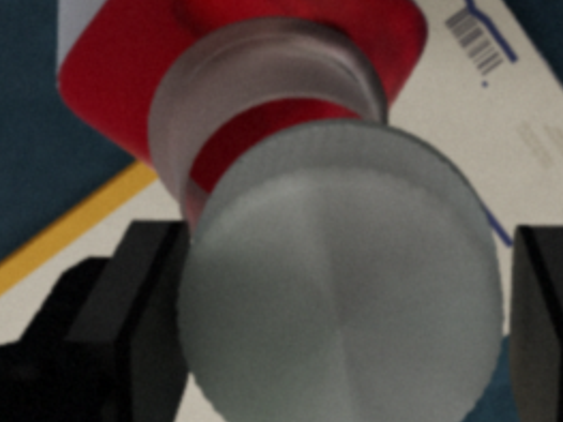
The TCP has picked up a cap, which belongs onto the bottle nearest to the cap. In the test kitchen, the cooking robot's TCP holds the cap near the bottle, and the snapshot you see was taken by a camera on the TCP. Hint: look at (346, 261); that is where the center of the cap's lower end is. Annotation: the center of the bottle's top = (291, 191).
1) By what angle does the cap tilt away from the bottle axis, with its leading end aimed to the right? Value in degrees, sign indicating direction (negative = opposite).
+10.1

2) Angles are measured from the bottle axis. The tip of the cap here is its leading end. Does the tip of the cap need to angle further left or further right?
Further left

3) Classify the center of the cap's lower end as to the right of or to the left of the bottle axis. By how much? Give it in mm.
4.0 mm right

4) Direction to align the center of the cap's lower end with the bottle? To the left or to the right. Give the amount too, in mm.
4.0 mm left

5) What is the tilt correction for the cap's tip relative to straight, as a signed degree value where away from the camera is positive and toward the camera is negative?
-14.7°

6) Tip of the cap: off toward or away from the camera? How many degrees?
Away, 14.7°

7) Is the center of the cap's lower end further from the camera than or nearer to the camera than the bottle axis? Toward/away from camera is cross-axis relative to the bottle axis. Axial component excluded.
Nearer

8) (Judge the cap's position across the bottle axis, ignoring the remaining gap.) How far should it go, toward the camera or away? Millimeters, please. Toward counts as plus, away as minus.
-2.1 mm

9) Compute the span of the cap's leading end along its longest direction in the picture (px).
300

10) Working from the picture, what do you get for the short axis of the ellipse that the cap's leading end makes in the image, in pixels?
278

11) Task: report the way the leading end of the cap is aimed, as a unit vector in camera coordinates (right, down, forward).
[-0.01, -0.25, 0.97]

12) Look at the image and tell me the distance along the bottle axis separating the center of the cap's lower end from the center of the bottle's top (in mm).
23.8

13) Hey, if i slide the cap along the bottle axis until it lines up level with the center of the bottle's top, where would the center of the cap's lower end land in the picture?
(312, 171)
